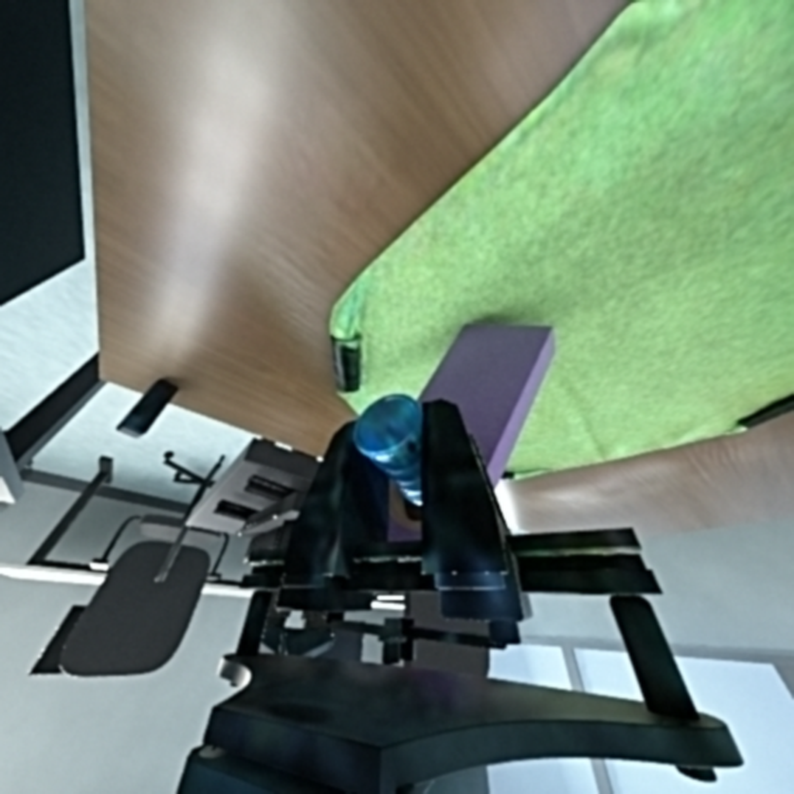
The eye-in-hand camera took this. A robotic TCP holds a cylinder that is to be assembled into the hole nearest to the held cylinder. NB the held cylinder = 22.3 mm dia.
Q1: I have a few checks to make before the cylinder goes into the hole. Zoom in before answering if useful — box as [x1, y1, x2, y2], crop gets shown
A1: [350, 380, 540, 570]
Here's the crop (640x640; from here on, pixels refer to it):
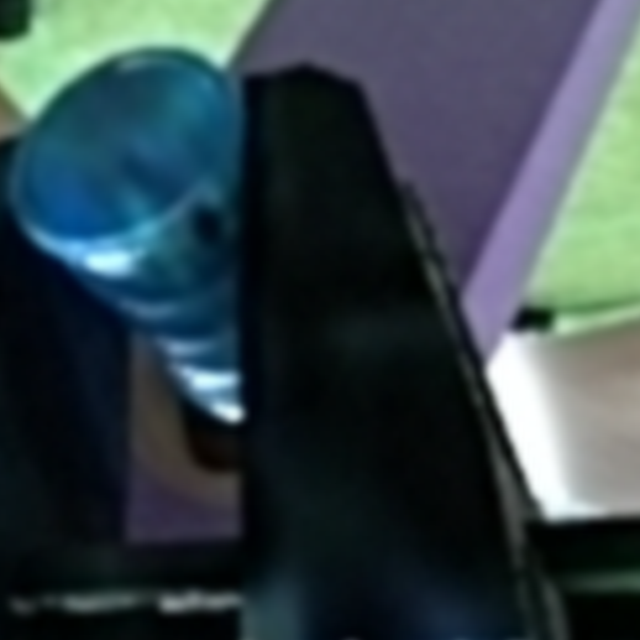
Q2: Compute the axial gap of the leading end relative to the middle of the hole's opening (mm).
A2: 10.4
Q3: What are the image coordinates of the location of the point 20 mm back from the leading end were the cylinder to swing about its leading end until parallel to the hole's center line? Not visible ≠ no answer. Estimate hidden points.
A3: (185, 238)
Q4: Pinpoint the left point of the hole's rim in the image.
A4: (138, 376)
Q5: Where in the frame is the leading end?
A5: (257, 319)
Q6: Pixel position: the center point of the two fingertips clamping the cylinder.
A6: (179, 133)
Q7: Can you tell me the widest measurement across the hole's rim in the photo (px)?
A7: 226
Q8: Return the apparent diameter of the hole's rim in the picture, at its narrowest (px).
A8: 199
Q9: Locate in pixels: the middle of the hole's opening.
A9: (238, 358)
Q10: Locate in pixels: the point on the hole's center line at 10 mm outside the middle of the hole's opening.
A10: (206, 326)
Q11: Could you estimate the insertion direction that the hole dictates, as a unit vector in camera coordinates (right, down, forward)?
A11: [0.43, 0.59, 0.68]
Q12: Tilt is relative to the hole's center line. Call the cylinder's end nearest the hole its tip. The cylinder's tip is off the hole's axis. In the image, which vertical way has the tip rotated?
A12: Down
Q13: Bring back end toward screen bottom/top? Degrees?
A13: Toward screen bottom, 4.0°
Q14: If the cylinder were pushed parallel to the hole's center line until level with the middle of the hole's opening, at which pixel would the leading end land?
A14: (288, 353)
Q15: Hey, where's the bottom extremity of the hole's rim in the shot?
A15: (245, 474)
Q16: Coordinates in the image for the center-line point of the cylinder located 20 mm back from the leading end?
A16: (185, 226)
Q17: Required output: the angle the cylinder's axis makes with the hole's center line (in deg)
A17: 4.0
